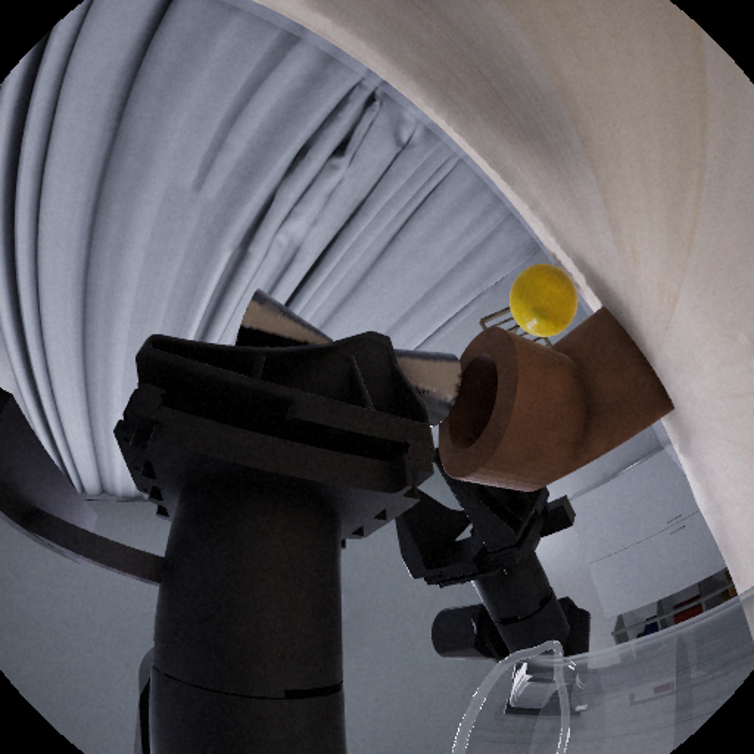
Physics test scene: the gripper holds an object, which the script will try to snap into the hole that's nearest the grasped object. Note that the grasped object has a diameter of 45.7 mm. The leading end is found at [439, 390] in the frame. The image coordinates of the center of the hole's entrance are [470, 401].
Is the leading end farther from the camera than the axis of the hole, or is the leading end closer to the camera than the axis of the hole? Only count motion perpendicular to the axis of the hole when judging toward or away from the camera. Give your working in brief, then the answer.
Leading end at [439, 390], hole at [470, 401]
Gap along the axis ≈ 8.2 mm
Pushed straight in, it lands at [451, 393]
Its miss has a component of 20.5 px farther from the camera
Scale that way ≈ 0.7 px/mm
Offset = 20.5 / 0.7 = 29.3 mm
=> Farther
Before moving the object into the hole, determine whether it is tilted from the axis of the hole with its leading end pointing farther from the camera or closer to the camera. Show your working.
If it were straight, the object would be seen about 71° from end-on
It's seen about 62° from end-on
Its rear end leans 71 - 62 = 9° closer to the camera, so its leading end points farther from the camera
=> Farther
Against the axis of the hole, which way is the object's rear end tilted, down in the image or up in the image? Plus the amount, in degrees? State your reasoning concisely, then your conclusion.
Leading end at [439, 390]
50 mm back along its center line: [360, 362]
If it were straight, that would be at [357, 366]
The difference has a component of 3.9 px up in the image
At about 1.82 px/mm, that's 3.9 / 1.82 = 2.1 mm
Its rear end leans asin(2.1 / 50) = 2° that way, so its leading end points down in the image
=> Up, 2 degrees
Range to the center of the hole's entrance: 17.1 cm
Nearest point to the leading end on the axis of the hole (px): [456, 397]
